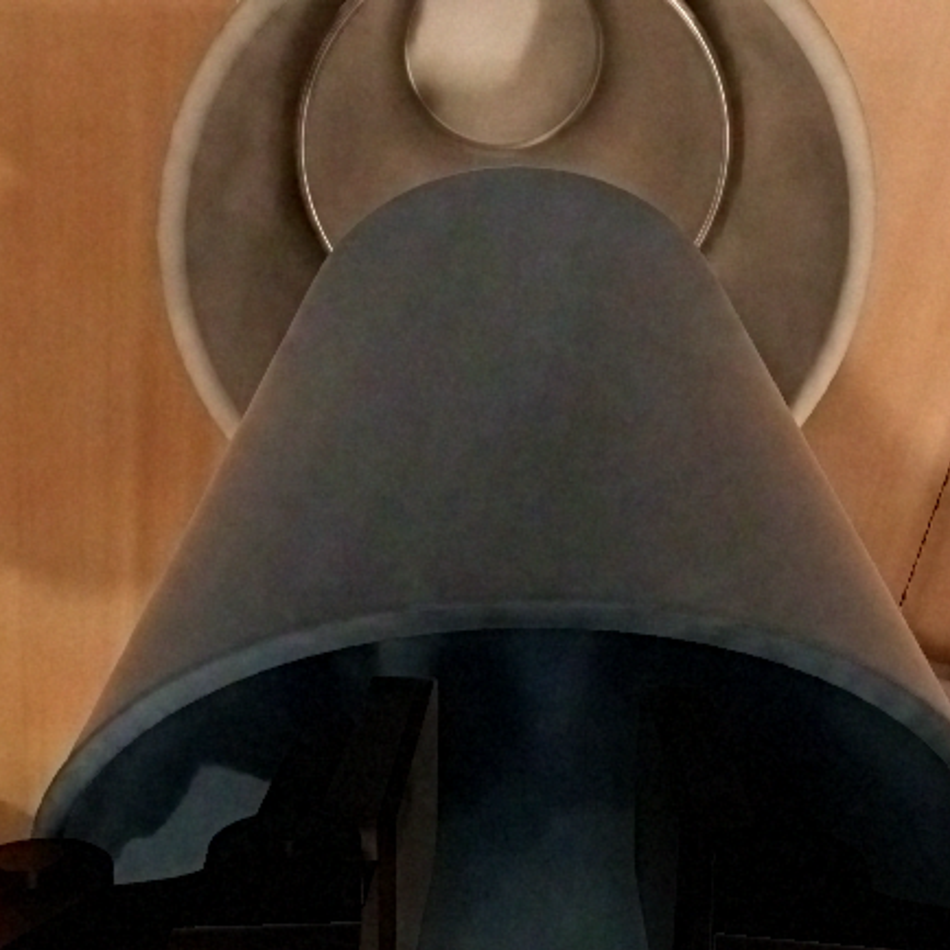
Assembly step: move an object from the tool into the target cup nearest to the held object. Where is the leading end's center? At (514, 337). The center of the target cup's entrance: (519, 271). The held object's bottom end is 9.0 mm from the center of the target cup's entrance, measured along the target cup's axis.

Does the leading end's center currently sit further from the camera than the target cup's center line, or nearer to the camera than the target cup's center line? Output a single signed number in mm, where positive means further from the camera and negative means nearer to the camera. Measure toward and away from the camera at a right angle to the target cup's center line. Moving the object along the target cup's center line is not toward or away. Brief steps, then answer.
Leading end at (514, 337), target cup at (519, 271)
Gap along the axis ≈ 9.0 mm
Pushed straight in, it lands at (513, 307)
Its miss has a component of 35.7 px further from the camera
Scale that way ≈ 7.26 px/mm
Offset = 35.7 / 7.26 = 4.9 mm
=> 4.9
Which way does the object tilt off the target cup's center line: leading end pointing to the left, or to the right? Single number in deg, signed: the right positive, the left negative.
2
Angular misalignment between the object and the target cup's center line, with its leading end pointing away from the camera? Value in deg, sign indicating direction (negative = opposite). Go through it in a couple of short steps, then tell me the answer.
If it were straight, the object would be seen about 25° from end-on
It's seen about 39° from end-on
Its tail end leans 39 - 25 = 14° further from the camera, so its leading end points nearer to the camera
=> -14
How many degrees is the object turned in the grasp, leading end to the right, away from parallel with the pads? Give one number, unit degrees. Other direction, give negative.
-2
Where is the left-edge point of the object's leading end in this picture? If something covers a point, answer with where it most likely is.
(310, 345)
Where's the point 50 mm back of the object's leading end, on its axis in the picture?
(518, 651)
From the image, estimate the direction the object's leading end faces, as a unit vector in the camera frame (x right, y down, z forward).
[-0.01, -0.72, 0.69]
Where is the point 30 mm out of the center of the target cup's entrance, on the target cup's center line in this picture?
(527, 376)
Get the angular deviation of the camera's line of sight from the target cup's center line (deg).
23°
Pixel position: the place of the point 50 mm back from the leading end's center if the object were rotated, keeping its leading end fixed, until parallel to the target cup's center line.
(527, 561)
